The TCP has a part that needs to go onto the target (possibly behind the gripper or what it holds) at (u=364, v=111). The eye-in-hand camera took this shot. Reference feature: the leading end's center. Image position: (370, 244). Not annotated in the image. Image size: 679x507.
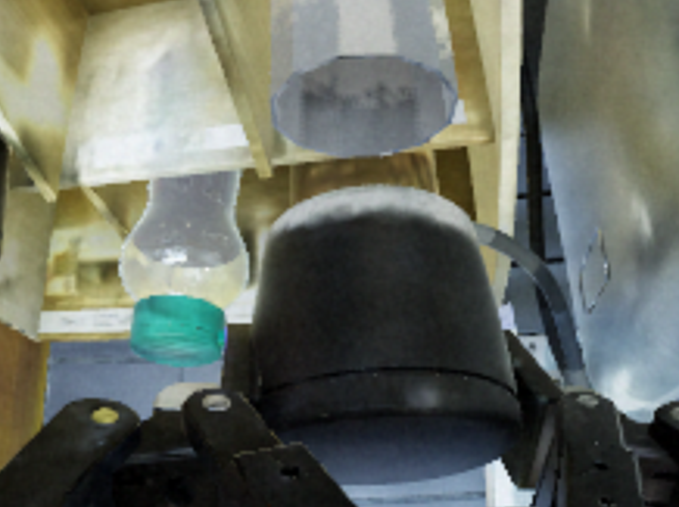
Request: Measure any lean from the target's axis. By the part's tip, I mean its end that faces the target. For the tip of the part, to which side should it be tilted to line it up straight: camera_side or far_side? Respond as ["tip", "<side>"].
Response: ["tip", "camera_side"]

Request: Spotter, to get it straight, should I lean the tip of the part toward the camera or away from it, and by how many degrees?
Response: Toward the camera, 8°

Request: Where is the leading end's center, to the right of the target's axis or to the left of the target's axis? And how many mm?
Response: 0.6 mm left

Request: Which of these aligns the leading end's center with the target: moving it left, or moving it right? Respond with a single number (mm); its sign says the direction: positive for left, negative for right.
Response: -0.6

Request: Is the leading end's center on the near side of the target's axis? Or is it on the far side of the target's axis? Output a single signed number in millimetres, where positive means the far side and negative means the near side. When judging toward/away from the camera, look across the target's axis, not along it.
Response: 2.1

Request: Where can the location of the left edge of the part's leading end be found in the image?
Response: (265, 250)

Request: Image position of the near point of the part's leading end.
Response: (366, 182)

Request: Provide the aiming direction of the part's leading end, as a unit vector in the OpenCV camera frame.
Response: [0.05, -0.83, 0.56]

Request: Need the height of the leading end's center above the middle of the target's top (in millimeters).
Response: 36.3

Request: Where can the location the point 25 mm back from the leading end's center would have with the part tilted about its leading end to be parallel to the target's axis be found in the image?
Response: (374, 346)

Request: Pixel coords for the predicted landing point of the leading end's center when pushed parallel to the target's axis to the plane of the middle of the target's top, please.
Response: (362, 116)

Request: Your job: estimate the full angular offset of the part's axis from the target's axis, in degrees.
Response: 8
